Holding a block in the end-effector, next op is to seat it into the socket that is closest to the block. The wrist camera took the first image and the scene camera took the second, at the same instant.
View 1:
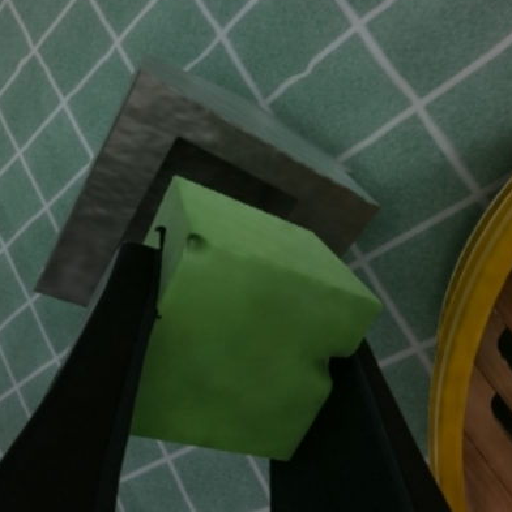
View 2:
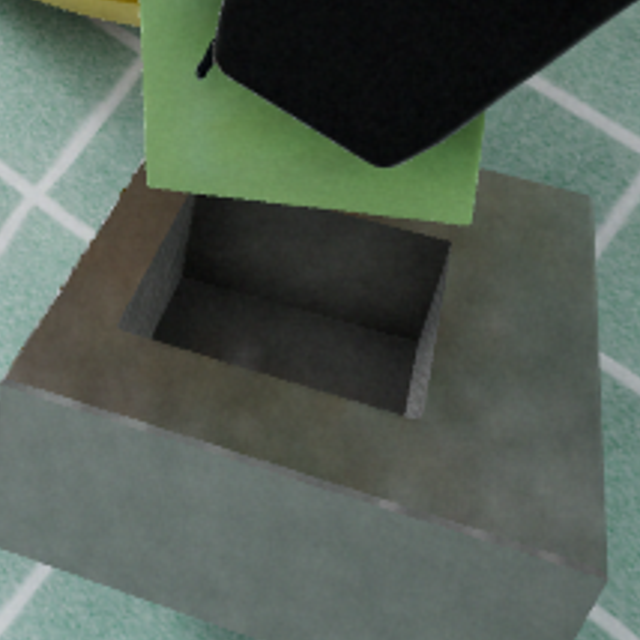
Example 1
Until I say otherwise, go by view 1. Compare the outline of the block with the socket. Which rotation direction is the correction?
Clockwise
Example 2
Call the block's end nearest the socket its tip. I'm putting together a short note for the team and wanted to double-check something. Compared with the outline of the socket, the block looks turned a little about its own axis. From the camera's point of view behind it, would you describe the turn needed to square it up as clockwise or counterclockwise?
Clockwise
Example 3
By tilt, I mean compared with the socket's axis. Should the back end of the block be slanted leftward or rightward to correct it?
It should be slanted leftward.
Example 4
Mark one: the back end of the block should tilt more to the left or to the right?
left
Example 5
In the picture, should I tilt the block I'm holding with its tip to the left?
No
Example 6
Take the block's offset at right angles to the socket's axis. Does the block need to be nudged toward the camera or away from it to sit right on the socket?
Away from it
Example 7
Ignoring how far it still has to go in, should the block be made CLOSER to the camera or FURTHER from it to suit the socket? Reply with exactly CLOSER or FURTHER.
FURTHER
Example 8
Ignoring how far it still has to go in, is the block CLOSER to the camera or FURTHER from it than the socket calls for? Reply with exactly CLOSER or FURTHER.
CLOSER
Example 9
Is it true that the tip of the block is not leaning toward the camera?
Yes
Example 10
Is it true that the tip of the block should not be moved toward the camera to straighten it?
No
